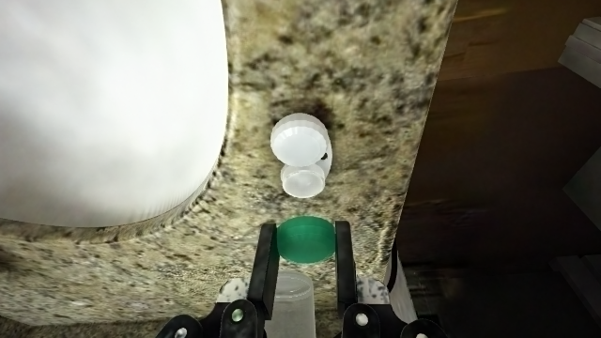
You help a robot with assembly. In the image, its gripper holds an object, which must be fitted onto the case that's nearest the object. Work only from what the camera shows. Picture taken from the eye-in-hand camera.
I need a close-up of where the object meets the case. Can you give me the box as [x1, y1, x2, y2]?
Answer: [210, 150, 360, 300]
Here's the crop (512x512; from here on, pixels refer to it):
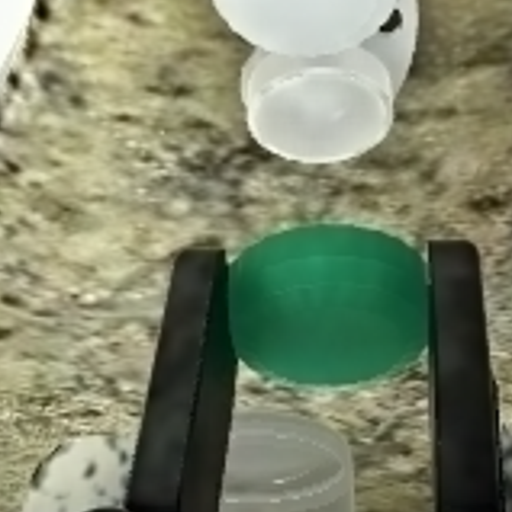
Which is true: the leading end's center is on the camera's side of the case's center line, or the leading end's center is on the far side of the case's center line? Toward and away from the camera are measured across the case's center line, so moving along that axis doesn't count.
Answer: camera's side
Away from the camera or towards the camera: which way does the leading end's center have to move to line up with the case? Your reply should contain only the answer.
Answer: away
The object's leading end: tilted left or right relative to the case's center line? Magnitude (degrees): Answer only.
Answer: right, 0.5 degrees
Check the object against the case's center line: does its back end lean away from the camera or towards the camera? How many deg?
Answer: towards, 3.3 degrees
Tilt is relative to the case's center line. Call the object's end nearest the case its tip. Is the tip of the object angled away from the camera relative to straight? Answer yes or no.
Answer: yes
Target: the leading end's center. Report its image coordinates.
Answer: (328,286)
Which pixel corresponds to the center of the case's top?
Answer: (320,118)
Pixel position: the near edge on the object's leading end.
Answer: (325,222)
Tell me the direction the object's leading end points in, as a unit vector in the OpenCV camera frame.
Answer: [-0.01, -0.68, 0.74]
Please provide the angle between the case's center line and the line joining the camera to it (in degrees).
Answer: 49.3 degrees
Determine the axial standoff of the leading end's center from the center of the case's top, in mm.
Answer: 38 mm
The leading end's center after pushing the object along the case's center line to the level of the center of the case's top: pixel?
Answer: (320,102)
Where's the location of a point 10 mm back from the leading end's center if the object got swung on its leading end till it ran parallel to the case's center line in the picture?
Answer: (330,348)
